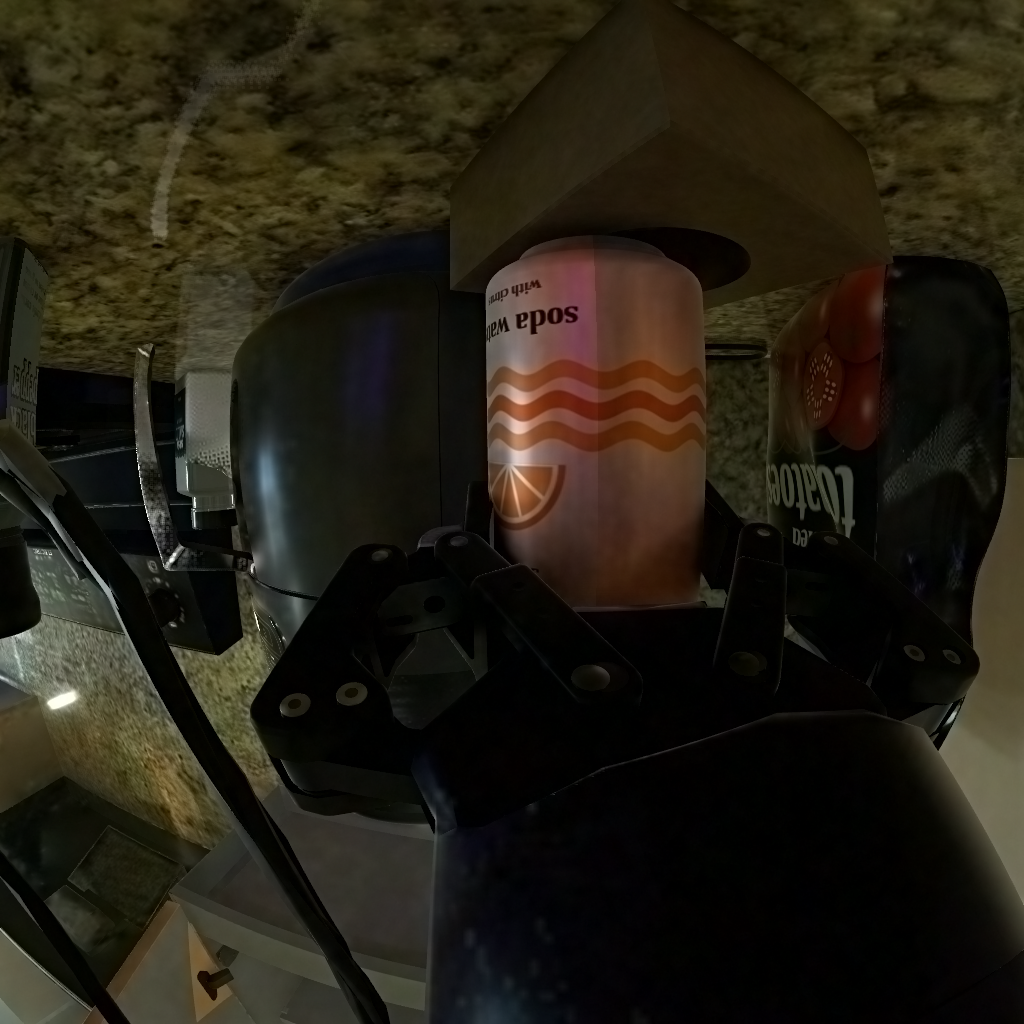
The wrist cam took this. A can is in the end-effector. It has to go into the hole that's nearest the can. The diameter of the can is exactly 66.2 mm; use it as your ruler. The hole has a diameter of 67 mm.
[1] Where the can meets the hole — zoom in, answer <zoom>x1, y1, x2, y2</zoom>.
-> <zoom>240, 160, 860, 780</zoom>
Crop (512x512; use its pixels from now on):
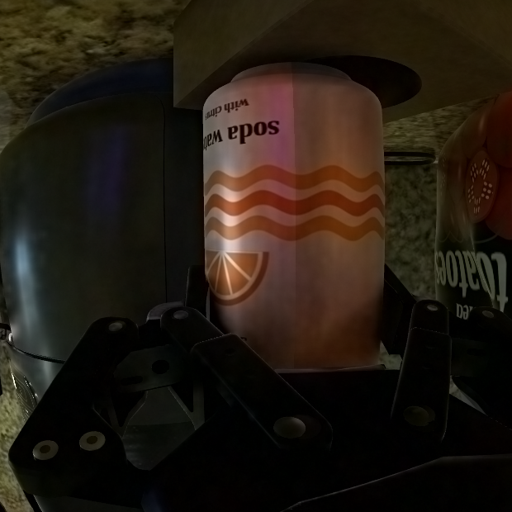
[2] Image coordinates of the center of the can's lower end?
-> [291, 83]
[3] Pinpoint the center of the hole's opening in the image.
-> [341, 89]
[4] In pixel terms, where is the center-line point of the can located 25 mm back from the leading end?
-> [293, 146]
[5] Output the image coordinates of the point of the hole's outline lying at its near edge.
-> [343, 55]
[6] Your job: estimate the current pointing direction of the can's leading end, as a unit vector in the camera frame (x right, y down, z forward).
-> [-0.01, -0.99, -0.15]
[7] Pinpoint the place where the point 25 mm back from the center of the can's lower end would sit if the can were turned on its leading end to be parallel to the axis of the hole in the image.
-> [295, 146]
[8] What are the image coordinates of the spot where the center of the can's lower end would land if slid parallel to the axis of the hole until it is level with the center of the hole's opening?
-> [290, 76]
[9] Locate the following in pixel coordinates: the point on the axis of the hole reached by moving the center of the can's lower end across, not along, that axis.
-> [342, 96]
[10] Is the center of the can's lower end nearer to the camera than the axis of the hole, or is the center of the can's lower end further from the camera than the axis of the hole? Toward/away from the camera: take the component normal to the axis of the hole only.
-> Nearer
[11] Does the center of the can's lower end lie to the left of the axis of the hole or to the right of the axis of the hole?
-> Left
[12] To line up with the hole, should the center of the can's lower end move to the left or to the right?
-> Right
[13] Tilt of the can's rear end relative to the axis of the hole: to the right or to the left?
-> Left
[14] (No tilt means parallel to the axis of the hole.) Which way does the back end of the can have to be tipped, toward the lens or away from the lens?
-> Toward the lens
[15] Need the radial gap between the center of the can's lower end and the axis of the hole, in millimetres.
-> 25.8 mm
